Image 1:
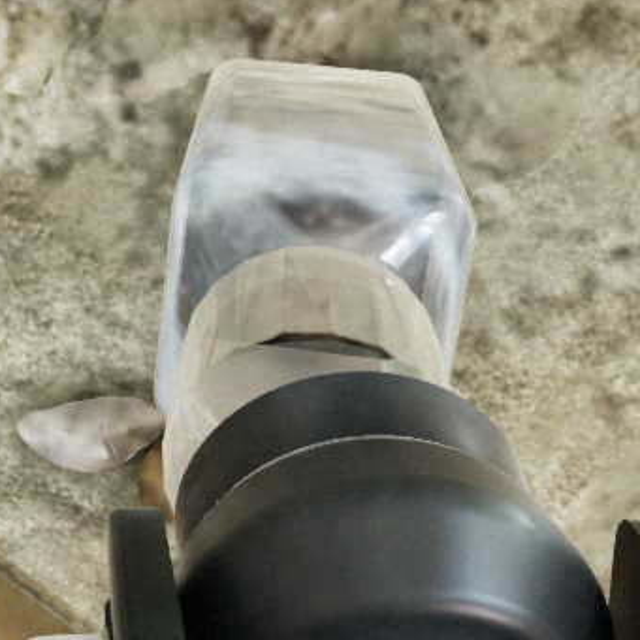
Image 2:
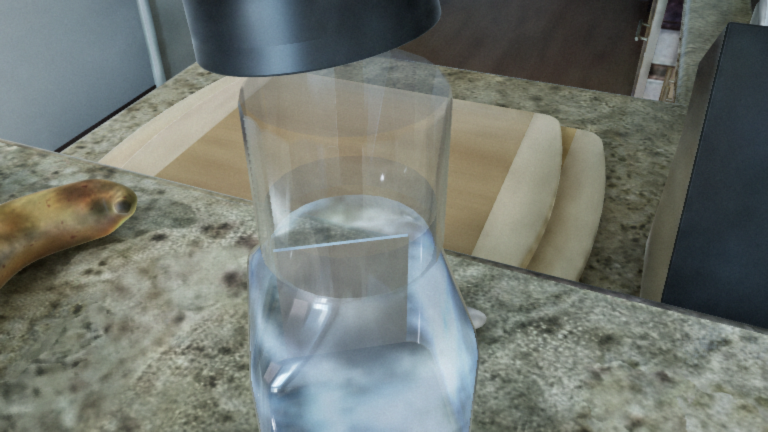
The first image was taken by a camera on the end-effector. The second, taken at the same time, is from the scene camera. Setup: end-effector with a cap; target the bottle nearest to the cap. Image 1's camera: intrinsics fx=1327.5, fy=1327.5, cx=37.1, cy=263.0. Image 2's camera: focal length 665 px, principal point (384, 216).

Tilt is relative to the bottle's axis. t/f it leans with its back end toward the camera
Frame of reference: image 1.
false
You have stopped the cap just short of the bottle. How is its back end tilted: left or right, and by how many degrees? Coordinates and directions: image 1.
Right, 7°
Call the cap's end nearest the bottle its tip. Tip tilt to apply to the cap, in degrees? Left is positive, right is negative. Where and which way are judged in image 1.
-7°
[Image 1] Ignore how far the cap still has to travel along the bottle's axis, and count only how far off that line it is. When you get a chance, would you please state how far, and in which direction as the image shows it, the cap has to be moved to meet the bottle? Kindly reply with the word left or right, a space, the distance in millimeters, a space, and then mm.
left 4.9 mm
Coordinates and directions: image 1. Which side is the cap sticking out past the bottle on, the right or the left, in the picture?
right
